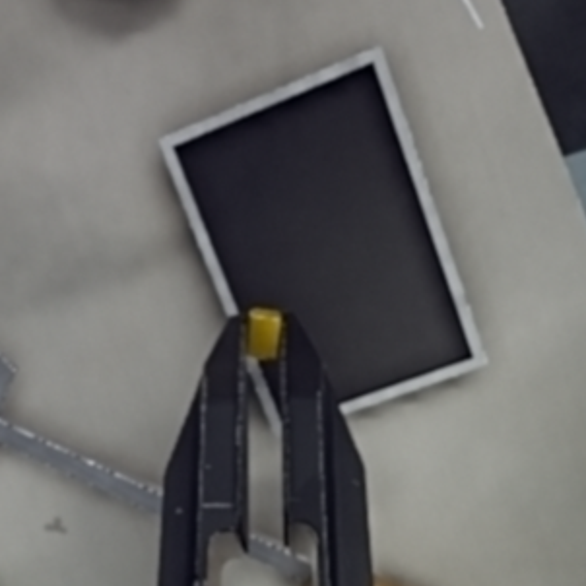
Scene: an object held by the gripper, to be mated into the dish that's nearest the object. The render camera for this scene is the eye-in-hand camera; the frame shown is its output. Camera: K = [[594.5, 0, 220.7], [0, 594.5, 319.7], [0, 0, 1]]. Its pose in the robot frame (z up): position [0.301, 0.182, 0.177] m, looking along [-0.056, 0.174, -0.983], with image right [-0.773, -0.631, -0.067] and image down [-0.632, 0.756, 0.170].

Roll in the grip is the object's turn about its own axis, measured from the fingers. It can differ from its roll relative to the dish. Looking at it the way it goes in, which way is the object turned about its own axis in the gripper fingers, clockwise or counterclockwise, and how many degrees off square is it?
8.5° clockwise
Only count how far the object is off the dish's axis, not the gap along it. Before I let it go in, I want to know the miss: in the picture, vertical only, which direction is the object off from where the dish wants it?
Down
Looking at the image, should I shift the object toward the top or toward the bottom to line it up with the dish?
Shift it toward the top of the image.
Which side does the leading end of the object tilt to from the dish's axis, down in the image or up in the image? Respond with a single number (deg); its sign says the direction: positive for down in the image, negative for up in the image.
-1.1
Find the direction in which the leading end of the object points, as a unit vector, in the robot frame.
[0.00, -0.03, -1.00]
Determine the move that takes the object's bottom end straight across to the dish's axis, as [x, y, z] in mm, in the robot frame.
[-1.5, -24.8, 0.0]
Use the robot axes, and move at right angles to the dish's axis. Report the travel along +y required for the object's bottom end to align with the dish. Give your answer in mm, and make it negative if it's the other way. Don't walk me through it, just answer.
-24.8
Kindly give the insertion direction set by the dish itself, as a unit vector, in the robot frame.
[0.00, 0.00, -1.00]
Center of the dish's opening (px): (324, 253)
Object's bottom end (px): (263, 330)
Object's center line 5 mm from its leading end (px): (263, 335)
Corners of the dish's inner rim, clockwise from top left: (170, 145), (374, 59), (475, 359), (281, 427)
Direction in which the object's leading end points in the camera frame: [0.08, -0.19, 0.98]
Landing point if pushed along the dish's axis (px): (263, 317)
